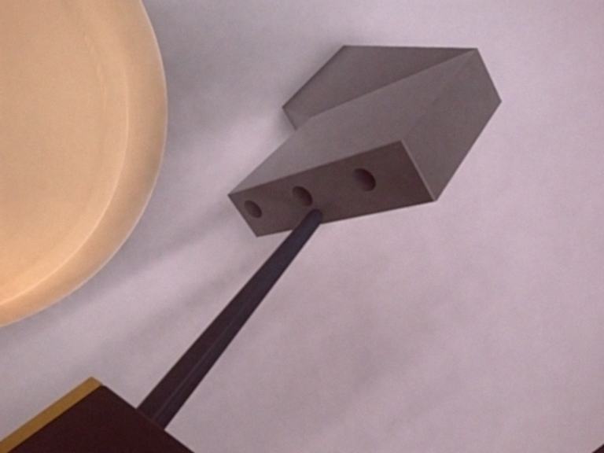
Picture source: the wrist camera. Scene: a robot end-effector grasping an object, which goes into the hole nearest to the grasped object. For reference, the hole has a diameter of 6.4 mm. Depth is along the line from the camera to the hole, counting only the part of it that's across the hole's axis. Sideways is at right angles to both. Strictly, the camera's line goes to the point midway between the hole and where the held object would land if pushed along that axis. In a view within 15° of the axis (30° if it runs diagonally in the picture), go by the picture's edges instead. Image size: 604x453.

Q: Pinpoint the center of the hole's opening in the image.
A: [302, 196]
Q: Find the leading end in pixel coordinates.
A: [319, 212]
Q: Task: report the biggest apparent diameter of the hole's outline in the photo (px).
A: 24
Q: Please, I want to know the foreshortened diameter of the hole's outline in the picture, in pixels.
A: 15
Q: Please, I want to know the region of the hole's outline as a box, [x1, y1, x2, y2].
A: [291, 186, 312, 206]
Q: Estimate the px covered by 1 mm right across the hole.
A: 3.8
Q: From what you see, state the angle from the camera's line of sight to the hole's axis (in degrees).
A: 51
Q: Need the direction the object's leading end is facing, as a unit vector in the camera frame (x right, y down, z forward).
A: [0.54, -0.65, 0.54]
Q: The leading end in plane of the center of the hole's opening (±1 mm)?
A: yes
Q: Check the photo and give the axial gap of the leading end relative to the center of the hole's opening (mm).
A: 1
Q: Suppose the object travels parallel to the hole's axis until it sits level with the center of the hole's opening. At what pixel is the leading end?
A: [320, 211]
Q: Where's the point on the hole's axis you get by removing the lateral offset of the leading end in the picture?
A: [301, 197]
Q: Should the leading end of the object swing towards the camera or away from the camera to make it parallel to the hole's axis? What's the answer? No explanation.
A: away
